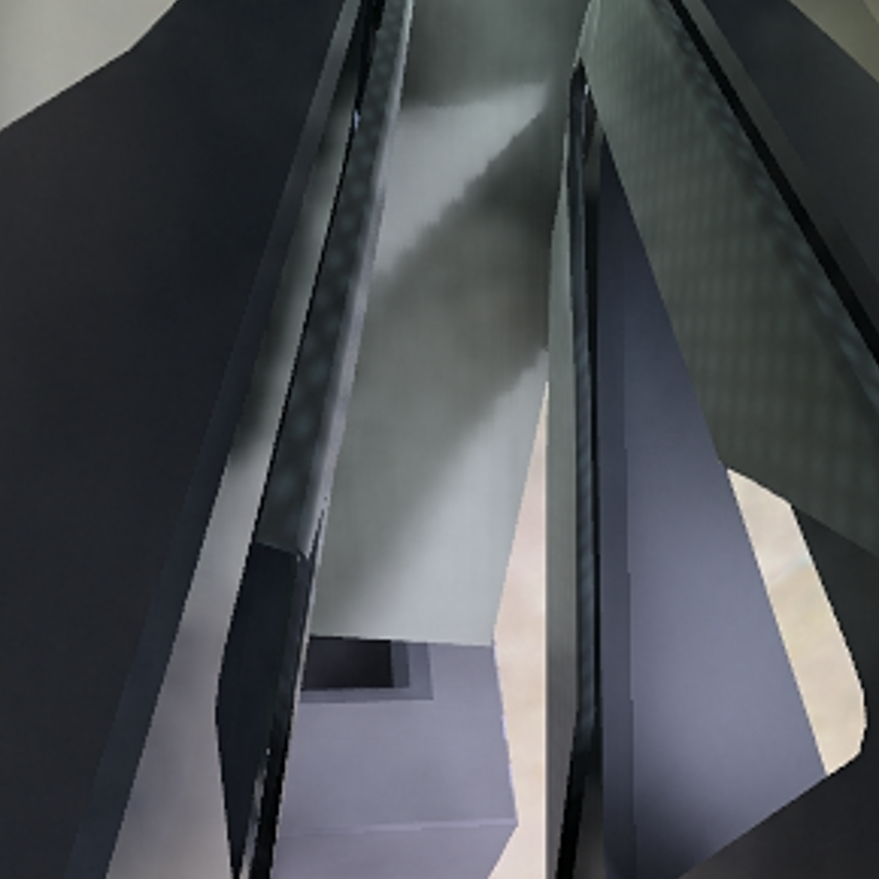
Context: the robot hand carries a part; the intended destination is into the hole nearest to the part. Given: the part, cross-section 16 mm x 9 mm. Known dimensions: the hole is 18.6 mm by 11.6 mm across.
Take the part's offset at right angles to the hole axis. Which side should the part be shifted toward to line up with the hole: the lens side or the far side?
the far side
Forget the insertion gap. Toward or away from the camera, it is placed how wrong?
Too much toward the camera
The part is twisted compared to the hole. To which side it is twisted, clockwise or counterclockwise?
Clockwise
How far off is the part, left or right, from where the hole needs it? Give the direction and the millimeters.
7.1 mm right
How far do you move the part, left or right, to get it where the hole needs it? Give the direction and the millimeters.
7.1 mm left
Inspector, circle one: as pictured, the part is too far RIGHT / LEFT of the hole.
Right
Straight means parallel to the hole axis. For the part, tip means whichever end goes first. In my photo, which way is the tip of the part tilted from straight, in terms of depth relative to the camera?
Toward the camera
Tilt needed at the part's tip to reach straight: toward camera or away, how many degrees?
Away, 18°
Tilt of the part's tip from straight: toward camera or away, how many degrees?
Toward, 18°
